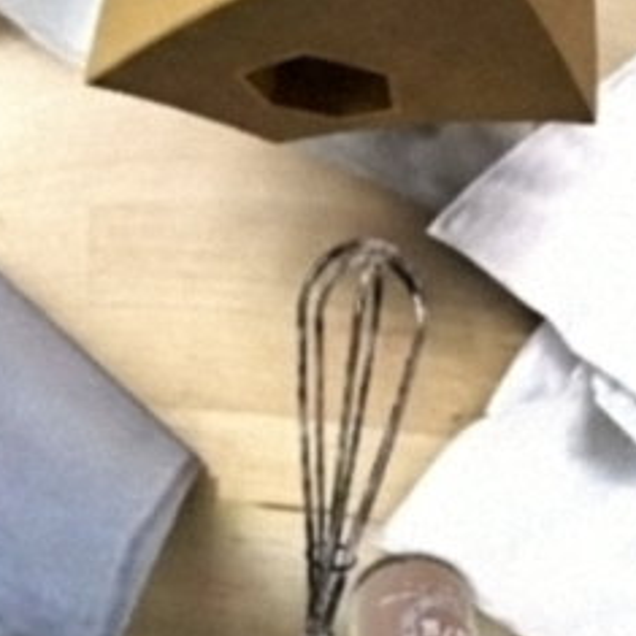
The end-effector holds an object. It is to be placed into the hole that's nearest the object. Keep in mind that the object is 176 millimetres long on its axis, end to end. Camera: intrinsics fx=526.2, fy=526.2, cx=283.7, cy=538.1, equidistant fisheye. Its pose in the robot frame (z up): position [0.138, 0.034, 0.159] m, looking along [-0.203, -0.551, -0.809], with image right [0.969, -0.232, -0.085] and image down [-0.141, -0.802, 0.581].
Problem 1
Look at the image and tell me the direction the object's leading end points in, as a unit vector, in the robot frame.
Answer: [0.31, 0.94, -0.11]
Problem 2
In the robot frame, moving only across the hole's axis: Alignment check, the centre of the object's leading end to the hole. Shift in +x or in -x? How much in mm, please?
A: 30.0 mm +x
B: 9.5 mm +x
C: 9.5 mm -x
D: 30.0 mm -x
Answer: C
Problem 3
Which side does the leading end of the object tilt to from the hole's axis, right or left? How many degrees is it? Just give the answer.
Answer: Left, 0.5°
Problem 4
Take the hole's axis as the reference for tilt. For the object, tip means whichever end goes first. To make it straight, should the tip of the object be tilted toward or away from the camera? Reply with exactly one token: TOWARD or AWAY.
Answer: AWAY
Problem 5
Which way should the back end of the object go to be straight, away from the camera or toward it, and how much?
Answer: Toward the camera, 6.1 degrees.
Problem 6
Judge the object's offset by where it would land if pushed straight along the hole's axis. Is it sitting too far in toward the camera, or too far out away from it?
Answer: Too far in toward the camera
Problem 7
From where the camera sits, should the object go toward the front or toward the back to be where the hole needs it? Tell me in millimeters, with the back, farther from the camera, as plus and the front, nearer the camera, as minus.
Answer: +4.4 mm
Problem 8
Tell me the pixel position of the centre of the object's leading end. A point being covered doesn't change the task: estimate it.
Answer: x=375, y=239
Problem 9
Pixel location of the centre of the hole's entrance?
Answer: x=321, y=89
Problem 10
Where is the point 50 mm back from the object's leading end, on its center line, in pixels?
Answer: x=328, y=563
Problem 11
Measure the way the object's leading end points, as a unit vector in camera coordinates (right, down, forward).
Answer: [0.10, -0.87, -0.49]
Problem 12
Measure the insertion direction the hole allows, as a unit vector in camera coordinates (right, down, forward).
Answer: [0.11, -0.91, -0.40]
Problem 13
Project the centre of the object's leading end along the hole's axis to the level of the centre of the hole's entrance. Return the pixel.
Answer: x=393, y=86
